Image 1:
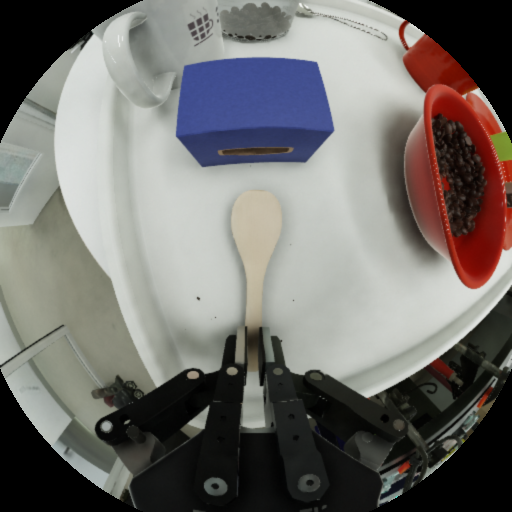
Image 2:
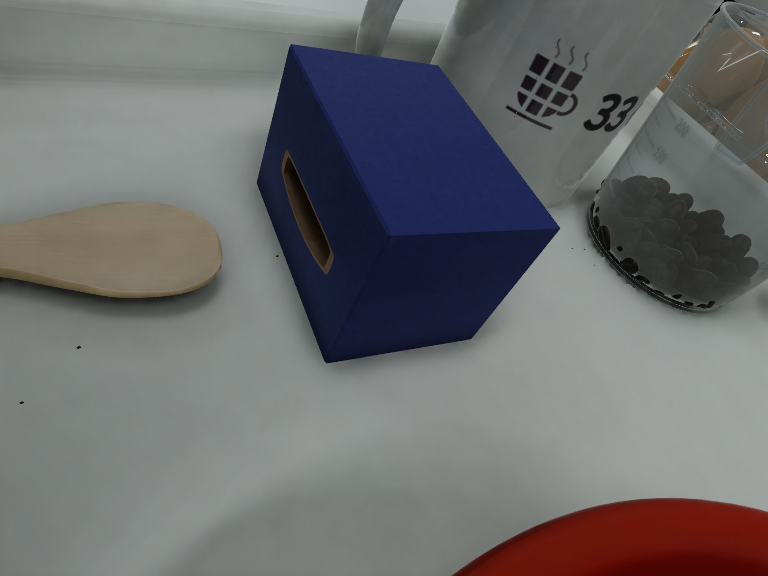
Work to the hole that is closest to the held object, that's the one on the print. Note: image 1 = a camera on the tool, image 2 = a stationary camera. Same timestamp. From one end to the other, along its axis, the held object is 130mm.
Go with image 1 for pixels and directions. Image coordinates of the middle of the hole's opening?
(255, 151)
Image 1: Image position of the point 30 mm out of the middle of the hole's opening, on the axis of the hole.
(258, 204)
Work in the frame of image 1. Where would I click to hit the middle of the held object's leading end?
(257, 189)
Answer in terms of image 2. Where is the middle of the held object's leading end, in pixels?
(221, 248)
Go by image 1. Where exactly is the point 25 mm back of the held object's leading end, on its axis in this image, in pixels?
(256, 232)
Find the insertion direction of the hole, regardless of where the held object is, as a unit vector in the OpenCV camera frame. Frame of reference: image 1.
[-0.05, -0.99, -0.15]
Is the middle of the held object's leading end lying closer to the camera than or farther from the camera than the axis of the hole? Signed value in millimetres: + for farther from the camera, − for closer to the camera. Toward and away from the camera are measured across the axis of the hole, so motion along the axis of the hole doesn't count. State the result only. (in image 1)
11.7
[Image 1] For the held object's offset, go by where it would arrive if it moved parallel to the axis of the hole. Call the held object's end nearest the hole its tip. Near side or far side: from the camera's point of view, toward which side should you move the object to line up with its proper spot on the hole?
Near side
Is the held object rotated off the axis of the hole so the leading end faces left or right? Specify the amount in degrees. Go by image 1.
5° right
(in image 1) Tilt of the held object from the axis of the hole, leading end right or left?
Right
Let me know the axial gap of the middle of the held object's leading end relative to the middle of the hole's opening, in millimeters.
19.7
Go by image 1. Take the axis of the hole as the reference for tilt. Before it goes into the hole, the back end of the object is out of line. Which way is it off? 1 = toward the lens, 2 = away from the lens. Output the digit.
2
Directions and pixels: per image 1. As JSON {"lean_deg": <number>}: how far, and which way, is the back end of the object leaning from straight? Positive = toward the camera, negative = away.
{"lean_deg": -2}
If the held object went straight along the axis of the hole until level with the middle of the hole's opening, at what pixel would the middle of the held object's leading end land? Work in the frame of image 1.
(255, 158)
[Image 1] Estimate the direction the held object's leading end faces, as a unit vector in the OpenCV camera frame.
[0.03, -0.98, -0.18]
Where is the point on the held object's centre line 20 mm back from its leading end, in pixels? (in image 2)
(135, 249)
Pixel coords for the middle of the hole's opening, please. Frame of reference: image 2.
(303, 213)
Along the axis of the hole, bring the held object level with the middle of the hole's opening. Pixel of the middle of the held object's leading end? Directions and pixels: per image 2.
(293, 245)
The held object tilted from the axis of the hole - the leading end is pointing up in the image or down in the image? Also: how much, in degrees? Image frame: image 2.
2° down
